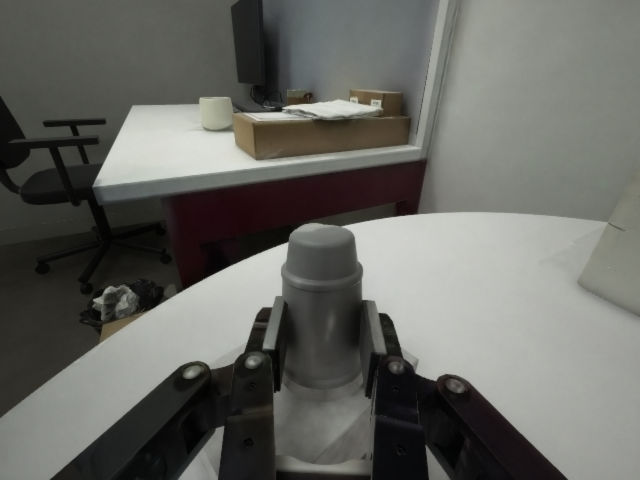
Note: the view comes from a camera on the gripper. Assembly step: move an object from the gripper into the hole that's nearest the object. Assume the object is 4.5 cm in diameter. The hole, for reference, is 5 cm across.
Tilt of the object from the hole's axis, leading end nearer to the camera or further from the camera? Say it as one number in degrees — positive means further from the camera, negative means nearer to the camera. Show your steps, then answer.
Leading end at [322, 357]
50 mm back along its center line: [323, 269]
If it were straight, that would be at [324, 278]
The difference has a component of 10.2 px further from the camera
At about 1.28 px/mm, that's 10.2 / 1.28 = 8.0 mm
Its tail end leans asin(8.0 / 50) = 9° that way, so its leading end points nearer to the camera
Answer: -9
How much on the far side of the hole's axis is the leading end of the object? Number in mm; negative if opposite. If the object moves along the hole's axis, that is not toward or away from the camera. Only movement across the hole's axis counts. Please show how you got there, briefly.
Leading end at [322, 357], hole at [321, 358]
Gap along the axis ≈ 5.5 mm
Pushed straight in, it lands at [321, 364]
Its miss has a component of 6.5 px nearer to the camera
Scale that way ≈ 1.56 px/mm
Offset = 6.5 / 1.56 = 4.2 mm
Answer: -4.2
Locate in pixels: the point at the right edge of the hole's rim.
[368, 359]
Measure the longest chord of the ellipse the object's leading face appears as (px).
87
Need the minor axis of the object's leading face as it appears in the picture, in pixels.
61
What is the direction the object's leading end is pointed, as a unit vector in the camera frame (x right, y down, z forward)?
[-0.01, 0.94, 0.33]
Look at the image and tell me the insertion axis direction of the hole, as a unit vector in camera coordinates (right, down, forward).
[-0.02, 0.88, 0.48]
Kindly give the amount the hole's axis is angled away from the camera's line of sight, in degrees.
40
